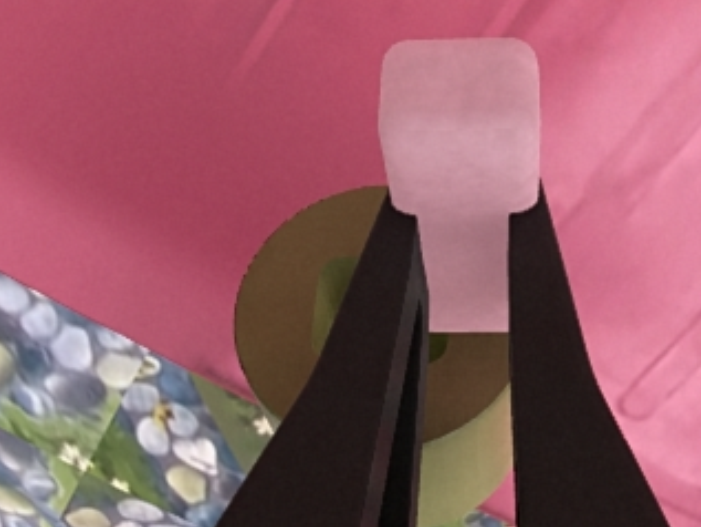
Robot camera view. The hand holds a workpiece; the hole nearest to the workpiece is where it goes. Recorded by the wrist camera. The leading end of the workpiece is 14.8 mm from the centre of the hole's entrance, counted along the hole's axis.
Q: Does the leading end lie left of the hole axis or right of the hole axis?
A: right
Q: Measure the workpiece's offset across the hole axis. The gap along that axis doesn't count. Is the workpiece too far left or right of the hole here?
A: right
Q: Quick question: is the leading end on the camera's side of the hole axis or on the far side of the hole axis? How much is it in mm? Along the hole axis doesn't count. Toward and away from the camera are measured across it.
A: 7 mm to the camera's side
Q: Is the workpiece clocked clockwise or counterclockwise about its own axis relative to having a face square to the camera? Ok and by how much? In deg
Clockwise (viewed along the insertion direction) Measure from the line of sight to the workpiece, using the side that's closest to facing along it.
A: 4 deg clockwise
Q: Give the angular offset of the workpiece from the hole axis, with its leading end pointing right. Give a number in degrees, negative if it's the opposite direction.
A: 1
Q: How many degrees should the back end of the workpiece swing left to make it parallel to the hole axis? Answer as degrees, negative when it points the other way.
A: -1
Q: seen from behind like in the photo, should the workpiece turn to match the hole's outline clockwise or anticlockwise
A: clockwise
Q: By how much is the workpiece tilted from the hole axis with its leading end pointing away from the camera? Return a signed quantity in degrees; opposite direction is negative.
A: 1
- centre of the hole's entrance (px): (381, 309)
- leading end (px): (474, 294)
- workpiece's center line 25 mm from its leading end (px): (467, 203)
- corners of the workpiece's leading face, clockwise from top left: (420, 256), (528, 254), (530, 334), (417, 336)
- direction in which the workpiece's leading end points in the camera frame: [0.03, 0.43, 0.90]
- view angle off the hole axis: 28 deg
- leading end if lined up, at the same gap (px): (373, 262)
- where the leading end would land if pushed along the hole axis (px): (475, 339)
